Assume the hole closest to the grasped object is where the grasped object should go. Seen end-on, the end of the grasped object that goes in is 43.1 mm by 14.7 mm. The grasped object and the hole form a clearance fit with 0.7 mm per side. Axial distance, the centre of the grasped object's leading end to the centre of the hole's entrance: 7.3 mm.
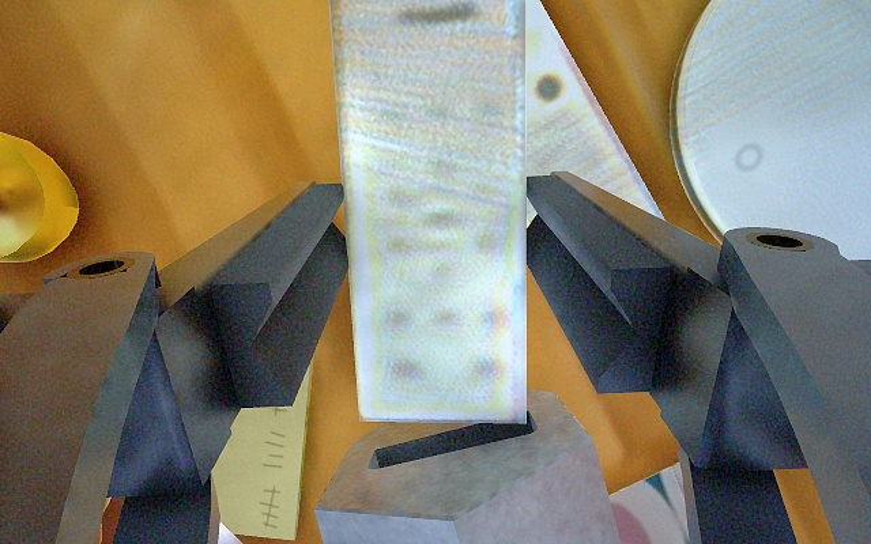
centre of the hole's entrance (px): [451, 441]
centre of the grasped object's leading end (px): [442, 414]
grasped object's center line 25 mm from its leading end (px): [439, 321]
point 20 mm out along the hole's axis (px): [431, 367]
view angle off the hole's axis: 70°
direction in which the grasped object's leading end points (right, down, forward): [0.04, 0.99, 0.13]
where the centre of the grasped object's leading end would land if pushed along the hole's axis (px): [449, 441]
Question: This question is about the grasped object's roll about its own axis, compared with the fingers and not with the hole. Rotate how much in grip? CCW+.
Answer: +6°
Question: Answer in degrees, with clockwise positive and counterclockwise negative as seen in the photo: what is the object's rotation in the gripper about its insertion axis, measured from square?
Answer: +6°
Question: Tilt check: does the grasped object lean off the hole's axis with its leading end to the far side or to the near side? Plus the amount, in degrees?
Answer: 8° to the far side
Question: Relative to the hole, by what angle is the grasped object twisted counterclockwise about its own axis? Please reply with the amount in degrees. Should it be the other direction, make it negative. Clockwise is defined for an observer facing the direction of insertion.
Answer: -4
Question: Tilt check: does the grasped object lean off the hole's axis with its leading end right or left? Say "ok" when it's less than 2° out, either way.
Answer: left
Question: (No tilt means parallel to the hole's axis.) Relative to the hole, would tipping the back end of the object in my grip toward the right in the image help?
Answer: No
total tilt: 15°
